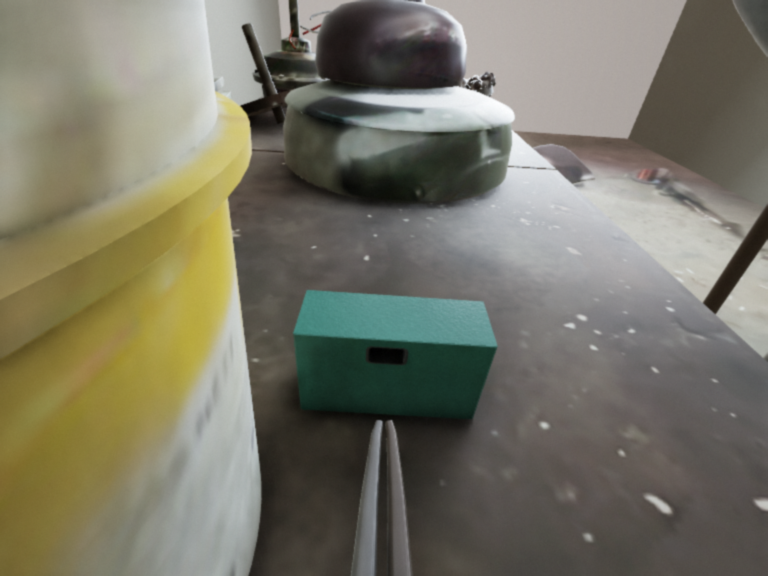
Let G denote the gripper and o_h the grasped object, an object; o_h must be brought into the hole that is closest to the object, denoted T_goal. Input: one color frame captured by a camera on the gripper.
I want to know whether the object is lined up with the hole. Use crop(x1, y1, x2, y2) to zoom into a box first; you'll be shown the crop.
crop(270, 286, 560, 576)
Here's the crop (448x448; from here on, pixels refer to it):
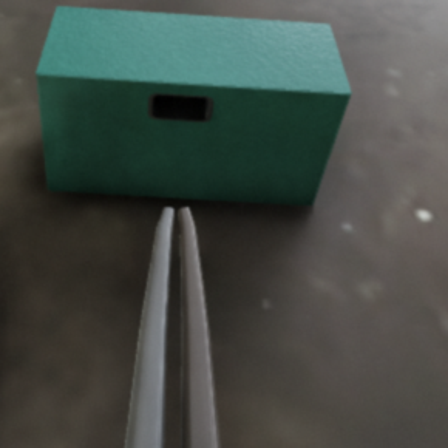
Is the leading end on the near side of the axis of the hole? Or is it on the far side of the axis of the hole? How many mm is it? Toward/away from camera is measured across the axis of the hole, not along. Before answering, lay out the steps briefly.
Leading end at (176, 209), hole at (180, 108)
Gap along the axis ≈ 34.2 mm
Pushed straight in, it lands at (178, 95)
Its miss has a component of 12.6 px to the near side
Scale that way ≈ 2.69 px/mm
Offset = 12.6 / 2.69 = 4.7 mm
So: 4.7 mm to the near side
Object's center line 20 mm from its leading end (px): (175, 304)
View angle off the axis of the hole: 46°
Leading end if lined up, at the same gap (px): (178, 222)
